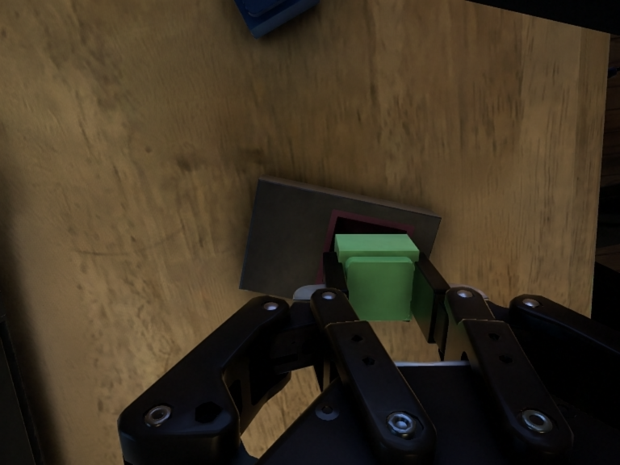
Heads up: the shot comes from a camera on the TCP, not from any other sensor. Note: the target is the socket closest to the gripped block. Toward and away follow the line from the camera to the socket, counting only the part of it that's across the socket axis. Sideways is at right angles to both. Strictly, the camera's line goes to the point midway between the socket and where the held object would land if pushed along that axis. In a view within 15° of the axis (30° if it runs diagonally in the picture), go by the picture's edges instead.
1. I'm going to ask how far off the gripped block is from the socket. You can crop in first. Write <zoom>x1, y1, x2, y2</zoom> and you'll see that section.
<zoom>290, 180, 470, 360</zoom>
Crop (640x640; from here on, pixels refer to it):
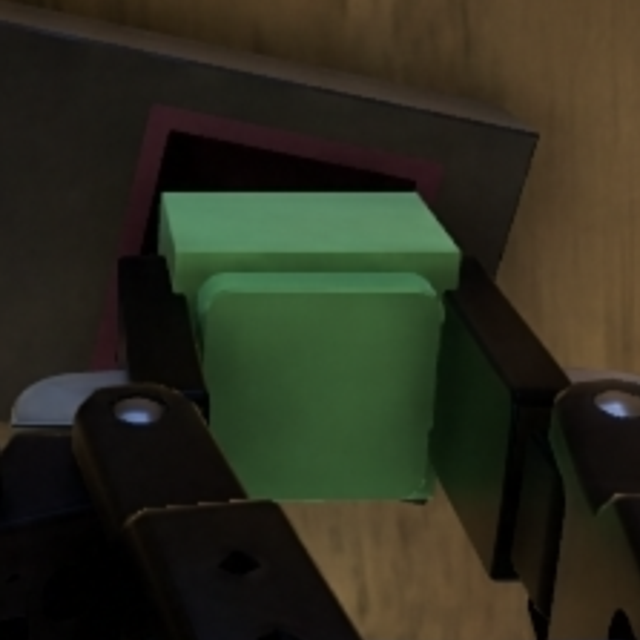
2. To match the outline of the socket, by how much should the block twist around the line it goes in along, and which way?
Clockwise, 11°.
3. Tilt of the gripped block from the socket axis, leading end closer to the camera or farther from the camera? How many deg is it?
4° closer
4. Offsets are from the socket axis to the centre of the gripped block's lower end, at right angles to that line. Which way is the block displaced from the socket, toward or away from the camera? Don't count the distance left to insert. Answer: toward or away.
away
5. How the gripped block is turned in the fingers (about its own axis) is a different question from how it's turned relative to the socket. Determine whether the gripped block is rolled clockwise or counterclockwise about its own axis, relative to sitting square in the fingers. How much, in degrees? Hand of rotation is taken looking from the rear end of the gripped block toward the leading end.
1° clockwise
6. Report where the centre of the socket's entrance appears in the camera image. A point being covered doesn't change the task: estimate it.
[262, 273]
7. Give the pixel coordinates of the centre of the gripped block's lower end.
[281, 308]
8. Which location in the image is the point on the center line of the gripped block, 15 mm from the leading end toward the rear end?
[302, 362]
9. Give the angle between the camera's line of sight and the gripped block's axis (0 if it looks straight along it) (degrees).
26
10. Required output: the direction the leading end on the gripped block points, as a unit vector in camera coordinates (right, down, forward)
[-0.03, -0.33, 0.94]
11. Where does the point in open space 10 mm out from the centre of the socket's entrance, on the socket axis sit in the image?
[273, 299]
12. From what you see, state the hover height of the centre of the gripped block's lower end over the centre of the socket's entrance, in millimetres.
6
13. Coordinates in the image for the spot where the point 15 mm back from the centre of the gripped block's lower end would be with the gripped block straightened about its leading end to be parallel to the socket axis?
[299, 353]
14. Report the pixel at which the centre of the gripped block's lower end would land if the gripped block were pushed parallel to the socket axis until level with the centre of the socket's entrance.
[275, 293]
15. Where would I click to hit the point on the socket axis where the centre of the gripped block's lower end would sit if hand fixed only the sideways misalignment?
[268, 287]
